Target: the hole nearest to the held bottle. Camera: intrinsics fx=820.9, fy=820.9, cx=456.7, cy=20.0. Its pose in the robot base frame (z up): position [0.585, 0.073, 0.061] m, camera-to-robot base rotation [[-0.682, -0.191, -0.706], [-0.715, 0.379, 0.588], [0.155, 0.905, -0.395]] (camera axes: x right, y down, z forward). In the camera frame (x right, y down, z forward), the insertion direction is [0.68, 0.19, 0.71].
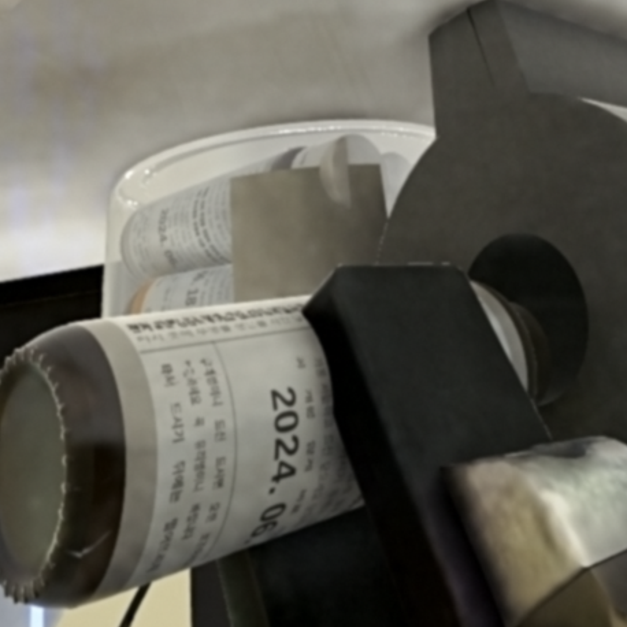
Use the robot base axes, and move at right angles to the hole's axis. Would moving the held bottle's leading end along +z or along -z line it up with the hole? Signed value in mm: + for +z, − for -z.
-5

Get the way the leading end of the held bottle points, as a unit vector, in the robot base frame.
[-1.00, 0.00, -0.04]

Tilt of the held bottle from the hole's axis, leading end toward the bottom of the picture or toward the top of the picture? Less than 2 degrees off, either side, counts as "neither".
Up

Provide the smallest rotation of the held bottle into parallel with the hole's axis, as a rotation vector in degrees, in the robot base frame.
[0, 2, 0]

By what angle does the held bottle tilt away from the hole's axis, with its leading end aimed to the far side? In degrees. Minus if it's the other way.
0.1

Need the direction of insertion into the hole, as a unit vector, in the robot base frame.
[-1.00, 0.00, 0.00]

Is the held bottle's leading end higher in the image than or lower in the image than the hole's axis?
Lower

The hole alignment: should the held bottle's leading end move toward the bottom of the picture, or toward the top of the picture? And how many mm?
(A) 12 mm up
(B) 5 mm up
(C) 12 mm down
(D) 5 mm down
B
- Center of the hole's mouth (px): (520, 317)
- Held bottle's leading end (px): (508, 357)
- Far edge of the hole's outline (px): (460, 325)
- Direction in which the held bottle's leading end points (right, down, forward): [0.67, 0.15, 0.72]
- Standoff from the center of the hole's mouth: 3 mm
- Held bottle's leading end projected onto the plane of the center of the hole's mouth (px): (522, 355)
